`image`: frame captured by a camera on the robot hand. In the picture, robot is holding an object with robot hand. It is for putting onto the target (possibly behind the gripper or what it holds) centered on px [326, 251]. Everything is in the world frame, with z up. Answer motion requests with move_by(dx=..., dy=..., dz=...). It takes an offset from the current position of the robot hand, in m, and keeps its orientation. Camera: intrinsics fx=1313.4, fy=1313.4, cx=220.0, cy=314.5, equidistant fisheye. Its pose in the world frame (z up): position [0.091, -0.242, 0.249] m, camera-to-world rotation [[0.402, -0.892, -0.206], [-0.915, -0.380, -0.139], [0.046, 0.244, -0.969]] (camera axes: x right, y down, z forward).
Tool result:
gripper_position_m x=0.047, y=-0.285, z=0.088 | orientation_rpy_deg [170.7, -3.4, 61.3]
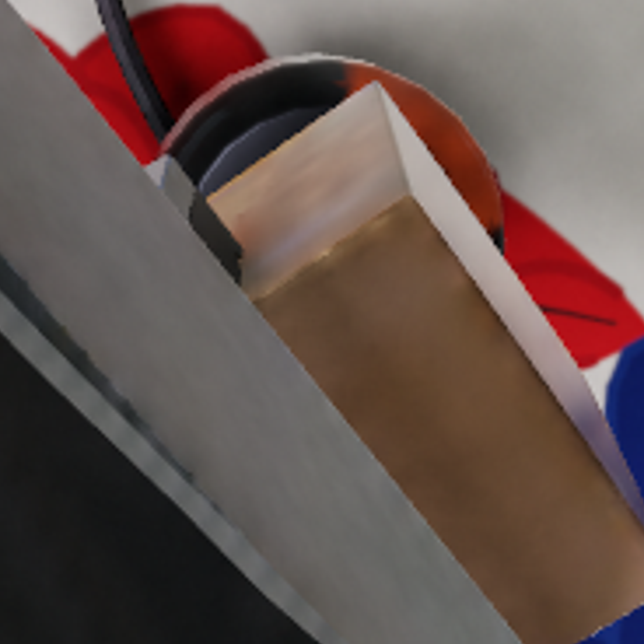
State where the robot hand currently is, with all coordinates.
x=0.047, y=-0.285, z=0.088

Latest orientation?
[170.7, -3.4, 61.3]

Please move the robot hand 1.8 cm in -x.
move_by(dx=-0.018, dy=0.000, dz=0.000)

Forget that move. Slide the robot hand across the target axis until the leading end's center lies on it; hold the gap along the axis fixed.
move_by(dx=0.011, dy=0.003, dz=0.000)
